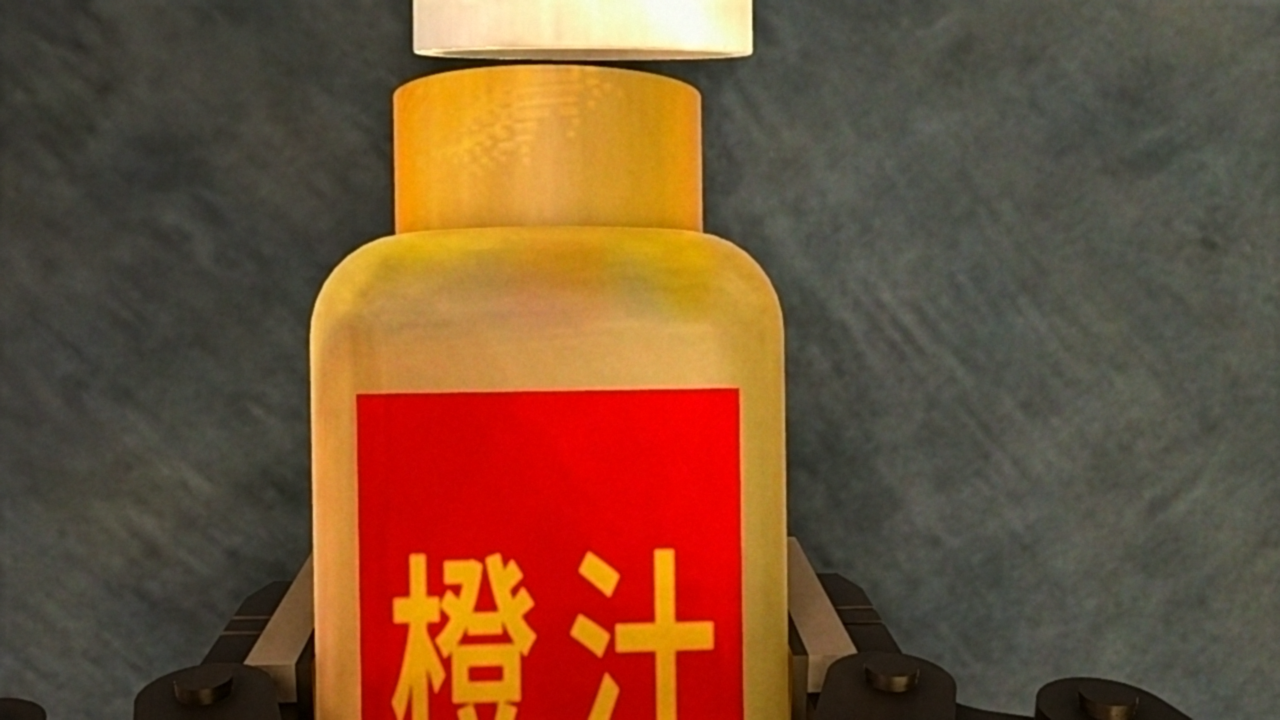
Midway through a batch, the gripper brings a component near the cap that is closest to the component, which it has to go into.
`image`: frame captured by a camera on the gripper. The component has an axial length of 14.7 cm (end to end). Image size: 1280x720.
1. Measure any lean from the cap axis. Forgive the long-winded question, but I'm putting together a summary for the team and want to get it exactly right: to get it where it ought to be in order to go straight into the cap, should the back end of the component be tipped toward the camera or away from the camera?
Away
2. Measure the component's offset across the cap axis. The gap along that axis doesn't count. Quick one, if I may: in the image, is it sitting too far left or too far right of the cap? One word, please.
left
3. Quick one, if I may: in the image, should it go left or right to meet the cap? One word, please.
right
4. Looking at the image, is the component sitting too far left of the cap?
Yes
